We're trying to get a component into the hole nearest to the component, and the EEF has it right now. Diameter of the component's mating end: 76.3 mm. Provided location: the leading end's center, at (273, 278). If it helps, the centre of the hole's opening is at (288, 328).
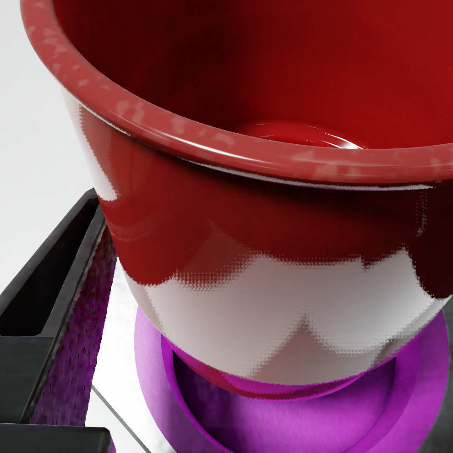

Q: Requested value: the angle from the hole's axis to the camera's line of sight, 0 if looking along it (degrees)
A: 12°
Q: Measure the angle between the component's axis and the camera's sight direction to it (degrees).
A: 31°
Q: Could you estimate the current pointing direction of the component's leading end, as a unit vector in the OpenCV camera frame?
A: [0.00, 0.60, 0.80]
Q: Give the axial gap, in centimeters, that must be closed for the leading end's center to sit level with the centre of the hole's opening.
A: Hard to tell when looking along the axis: about 0.3 to 1.9 cm. A side view would settle it.
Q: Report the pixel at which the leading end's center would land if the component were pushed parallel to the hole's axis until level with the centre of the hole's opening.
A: (271, 292)
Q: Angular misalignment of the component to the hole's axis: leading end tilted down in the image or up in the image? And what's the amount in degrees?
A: Down, 14°
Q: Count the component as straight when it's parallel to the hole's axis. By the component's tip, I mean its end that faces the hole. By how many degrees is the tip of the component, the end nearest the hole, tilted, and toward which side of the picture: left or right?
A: 2° to the left
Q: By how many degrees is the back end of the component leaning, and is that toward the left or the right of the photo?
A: 2°, toward the right.
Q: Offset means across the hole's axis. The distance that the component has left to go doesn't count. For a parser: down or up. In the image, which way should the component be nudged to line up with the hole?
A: down
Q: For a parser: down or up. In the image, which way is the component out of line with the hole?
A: up
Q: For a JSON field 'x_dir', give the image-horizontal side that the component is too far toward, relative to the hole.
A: left
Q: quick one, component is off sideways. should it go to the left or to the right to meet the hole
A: to the right
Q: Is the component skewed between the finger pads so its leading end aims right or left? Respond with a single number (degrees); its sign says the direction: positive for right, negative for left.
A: -1
